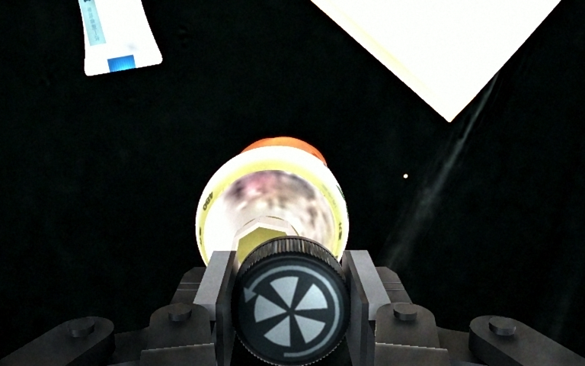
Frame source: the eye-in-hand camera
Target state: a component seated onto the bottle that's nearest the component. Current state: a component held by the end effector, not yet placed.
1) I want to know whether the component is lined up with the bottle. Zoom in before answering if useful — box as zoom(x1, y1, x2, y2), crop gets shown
zoom(160, 146, 380, 366)
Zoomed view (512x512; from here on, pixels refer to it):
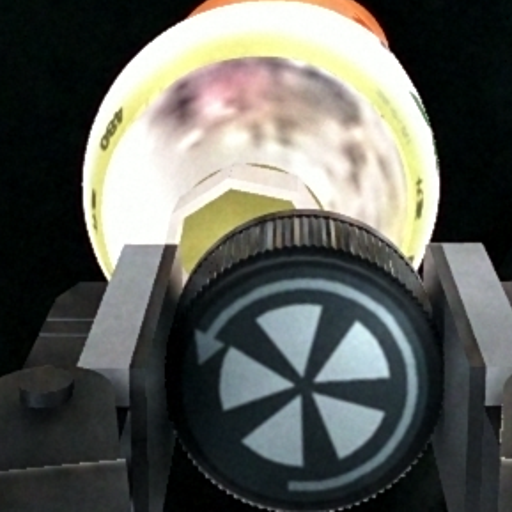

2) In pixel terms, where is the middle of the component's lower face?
(303, 333)

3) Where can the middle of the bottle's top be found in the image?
(246, 265)

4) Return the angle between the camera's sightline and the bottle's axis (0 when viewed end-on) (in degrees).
15.3 degrees

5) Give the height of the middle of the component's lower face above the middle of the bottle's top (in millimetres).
26.3 mm

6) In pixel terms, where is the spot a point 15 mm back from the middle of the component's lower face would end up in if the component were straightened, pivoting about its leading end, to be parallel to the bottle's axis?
(302, 376)

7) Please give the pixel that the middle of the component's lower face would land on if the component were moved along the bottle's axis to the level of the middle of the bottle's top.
(305, 275)

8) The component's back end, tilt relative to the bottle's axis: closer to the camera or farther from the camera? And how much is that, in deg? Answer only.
Farther, 2.2 degrees

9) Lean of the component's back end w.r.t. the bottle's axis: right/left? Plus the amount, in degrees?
Right, 1.0 degrees

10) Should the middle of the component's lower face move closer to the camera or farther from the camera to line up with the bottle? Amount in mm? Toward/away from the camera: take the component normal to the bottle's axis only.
Closer, 0.5 mm

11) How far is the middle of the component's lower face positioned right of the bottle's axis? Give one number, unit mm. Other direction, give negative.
8.5

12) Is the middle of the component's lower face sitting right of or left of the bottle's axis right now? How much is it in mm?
Right, 8.5 mm
